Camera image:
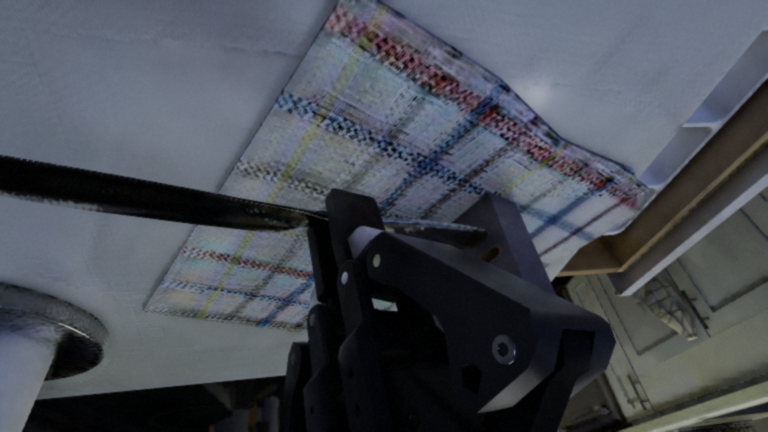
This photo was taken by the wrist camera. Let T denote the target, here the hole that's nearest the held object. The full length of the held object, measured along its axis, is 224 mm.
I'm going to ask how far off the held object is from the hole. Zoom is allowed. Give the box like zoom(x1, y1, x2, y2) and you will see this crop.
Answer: zoom(370, 180, 510, 320)
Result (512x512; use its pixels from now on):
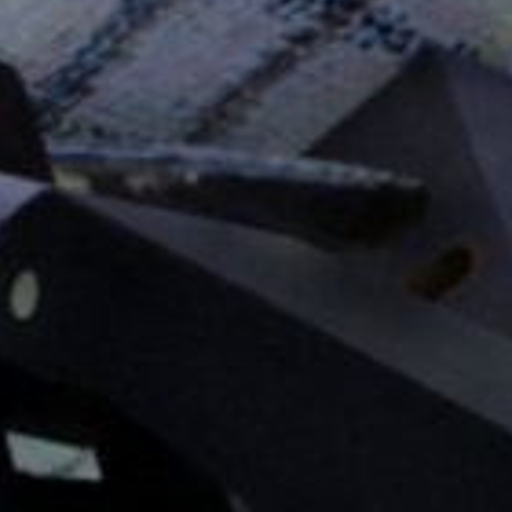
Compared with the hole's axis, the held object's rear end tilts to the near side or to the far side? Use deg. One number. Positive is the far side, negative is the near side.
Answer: -8
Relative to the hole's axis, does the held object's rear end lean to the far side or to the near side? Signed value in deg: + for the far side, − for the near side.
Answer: -8
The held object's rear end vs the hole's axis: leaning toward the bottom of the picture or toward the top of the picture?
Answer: Down
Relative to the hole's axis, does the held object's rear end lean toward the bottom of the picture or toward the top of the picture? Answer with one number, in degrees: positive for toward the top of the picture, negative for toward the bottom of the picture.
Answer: -7
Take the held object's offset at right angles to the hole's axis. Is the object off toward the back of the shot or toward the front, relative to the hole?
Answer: Toward the back
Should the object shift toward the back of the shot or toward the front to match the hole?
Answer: Toward the front
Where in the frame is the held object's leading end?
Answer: (405, 221)
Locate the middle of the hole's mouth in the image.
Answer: (422, 288)
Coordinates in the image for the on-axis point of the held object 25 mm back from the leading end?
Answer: (301, 205)
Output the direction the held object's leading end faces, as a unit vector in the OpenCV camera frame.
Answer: [0.78, 0.13, 0.62]
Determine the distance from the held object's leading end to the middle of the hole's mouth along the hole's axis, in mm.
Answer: 1.9
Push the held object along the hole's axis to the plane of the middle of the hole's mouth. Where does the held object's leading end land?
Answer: (413, 223)
